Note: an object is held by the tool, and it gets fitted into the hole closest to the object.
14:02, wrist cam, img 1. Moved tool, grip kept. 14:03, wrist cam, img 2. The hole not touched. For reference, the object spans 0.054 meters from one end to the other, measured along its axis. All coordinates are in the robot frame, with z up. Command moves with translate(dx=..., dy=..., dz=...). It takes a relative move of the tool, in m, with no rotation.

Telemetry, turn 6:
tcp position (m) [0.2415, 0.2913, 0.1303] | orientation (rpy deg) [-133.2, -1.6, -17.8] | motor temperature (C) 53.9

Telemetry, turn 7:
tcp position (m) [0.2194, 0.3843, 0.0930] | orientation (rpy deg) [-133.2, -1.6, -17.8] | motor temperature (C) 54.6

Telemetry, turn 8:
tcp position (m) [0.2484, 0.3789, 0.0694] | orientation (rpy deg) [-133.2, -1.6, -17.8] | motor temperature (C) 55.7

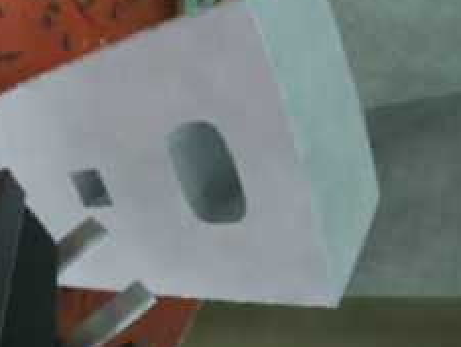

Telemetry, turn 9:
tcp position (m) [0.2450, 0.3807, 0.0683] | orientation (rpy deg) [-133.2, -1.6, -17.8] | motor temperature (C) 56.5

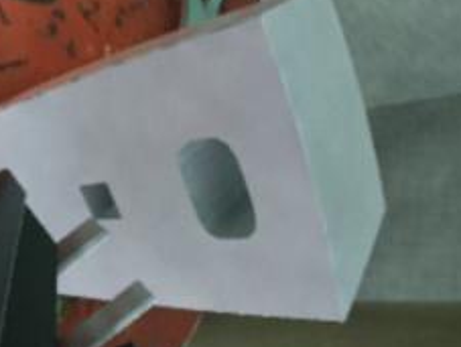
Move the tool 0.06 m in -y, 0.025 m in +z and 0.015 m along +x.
translate(dx=0.0150, dy=-0.0600, dz=0.0250)
